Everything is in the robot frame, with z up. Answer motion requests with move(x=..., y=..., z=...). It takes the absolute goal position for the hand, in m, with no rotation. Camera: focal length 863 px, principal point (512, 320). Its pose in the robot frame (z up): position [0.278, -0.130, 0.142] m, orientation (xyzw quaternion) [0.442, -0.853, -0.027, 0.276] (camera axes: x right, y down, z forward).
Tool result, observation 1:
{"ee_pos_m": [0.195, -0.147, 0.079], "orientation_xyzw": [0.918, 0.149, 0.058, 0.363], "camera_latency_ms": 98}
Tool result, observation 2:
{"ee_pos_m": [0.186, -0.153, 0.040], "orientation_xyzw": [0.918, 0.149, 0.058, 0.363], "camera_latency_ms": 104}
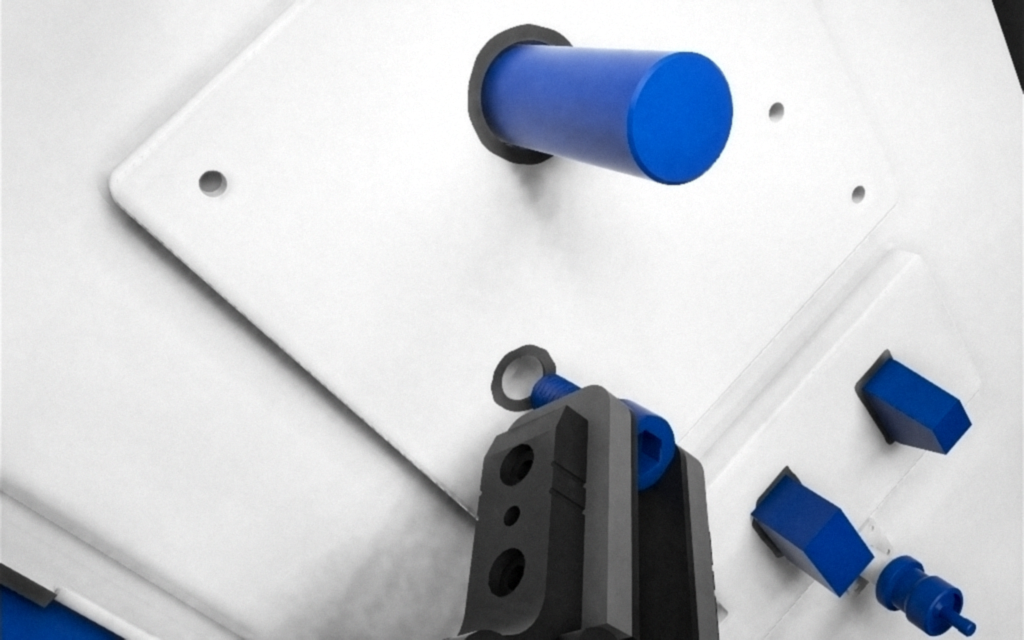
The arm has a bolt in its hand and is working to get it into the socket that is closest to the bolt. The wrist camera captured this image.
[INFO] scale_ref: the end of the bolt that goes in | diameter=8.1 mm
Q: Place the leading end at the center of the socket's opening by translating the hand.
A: move(x=0.192, y=-0.151, z=0.039)
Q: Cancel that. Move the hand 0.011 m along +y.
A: move(x=0.186, y=-0.142, z=0.040)
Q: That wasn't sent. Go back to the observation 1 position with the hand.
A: move(x=0.195, y=-0.147, z=0.079)
